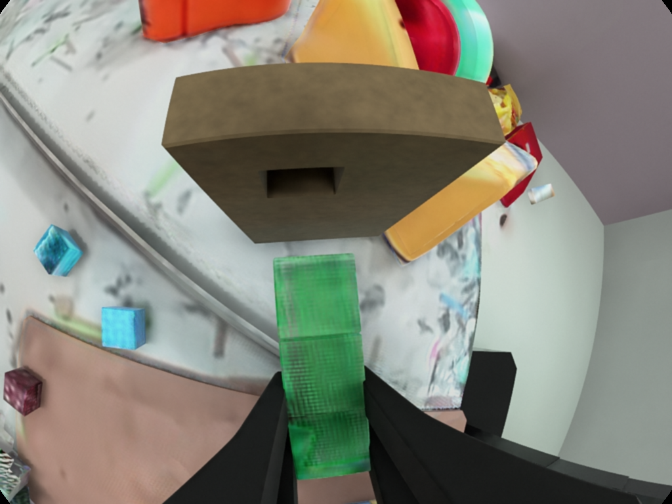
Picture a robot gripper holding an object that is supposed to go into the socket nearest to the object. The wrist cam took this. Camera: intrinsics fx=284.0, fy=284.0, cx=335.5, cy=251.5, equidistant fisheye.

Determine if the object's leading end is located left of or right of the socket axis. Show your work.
Leading end at (312, 261), socket at (301, 183)
Gap along the axis ≈ 20.8 mm
Pushed straight in, it lands at (307, 190)
Its miss has a component of 5.6 px right
Scale that way ≈ 3.53 px/mm
Offset = 5.6 / 3.53 = 1.6 mm
So: Right
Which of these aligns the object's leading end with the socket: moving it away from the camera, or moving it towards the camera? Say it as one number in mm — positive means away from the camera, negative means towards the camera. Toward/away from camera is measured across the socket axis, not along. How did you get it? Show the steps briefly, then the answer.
Leading end at (312, 261), socket at (301, 183)
Gap along the axis ≈ 20.8 mm
Pushed straight in, it lands at (307, 190)
Its miss has a component of 6.7 px away from the camera
Scale that way ≈ 1.24 px/mm
Offset = 6.7 / 1.24 = 5.4 mm
So: -5.4
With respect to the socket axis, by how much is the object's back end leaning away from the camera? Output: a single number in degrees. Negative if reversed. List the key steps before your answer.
If it were straight, the object would be seen about 84° from end-on
It's seen about 81° from end-on
Its back end leans 84 - 81 = 3° towards the camera, so its leading end points away from the camera
So: -3
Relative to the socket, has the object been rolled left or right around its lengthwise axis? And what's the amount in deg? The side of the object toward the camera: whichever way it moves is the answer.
1° right
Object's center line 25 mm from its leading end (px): (319, 351)
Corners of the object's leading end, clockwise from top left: (272, 257), (354, 252), (342, 264), (278, 268)
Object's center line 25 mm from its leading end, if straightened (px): (319, 350)
